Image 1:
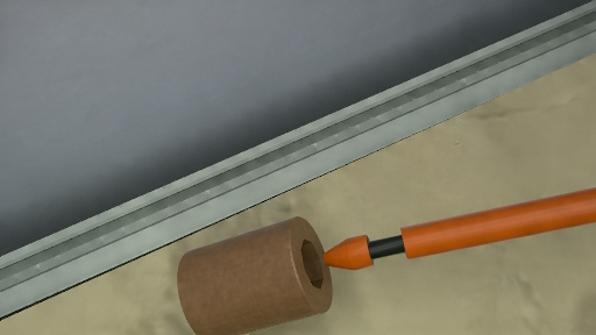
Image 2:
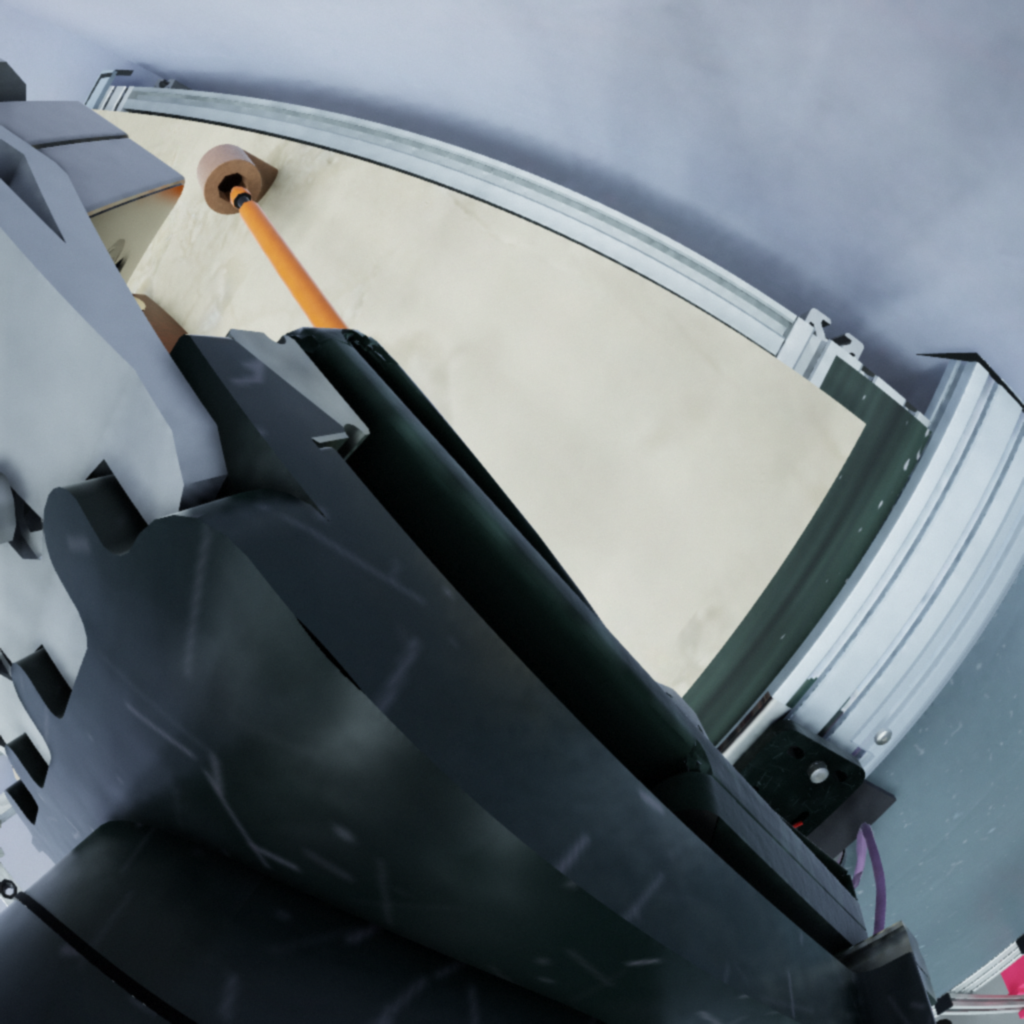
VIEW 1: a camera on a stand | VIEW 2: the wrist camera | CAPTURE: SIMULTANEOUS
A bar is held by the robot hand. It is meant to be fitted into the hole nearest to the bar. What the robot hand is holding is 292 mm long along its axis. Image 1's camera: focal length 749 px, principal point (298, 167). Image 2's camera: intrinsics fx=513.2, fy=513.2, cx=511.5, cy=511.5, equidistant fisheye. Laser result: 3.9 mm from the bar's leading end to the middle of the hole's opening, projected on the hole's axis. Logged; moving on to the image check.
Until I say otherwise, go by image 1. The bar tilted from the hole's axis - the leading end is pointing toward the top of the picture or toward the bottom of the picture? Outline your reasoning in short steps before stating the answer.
Leading end at (324, 259)
50 mm back along its center line: (494, 225)
If it were straight, that would be at (489, 211)
The difference has a component of 15.3 px toward the bottom of the picture
At about 3.61 px/mm, that's 15.3 / 3.61 = 4.2 mm
Its tail end leans asin(4.2 / 50) = 5° that way, so its leading end points toward the top of the picture
Answer: up
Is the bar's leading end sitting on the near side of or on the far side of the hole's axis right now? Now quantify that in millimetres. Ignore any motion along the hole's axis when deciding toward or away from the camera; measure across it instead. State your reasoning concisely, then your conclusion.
Image 1: leading end at (324, 259), hole at (312, 264)
Image 2: leading end at (234, 189), hole at (233, 187)
Let g be the gap along the axis, d the offset away from image 1's camera, and s the offset downward in image 1
s ≈ -0.2 mm
In image 1 it looks 3.7 mm out along the axis: 0.94 g + 0.33 d = 3.7
In image 2 it looks 0.3 mm across the axis (right is positive): 0.68 d - 0.73 s = 0.3
Solving: g = 3.9 mm, d = 0.2 mm
Answer: far side, 0.2 mm
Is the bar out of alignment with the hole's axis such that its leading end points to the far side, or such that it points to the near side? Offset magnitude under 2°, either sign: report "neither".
near side
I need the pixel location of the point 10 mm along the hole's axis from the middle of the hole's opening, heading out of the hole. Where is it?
(343, 254)
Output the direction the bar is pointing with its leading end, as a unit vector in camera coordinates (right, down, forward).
[-0.96, 0.22, 0.18]
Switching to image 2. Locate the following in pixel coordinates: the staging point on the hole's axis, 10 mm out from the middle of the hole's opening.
(236, 193)
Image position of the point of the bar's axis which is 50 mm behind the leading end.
(266, 234)
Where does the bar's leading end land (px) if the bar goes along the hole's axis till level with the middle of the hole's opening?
(233, 187)
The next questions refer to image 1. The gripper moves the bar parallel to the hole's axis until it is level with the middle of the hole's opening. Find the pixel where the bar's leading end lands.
(312, 263)
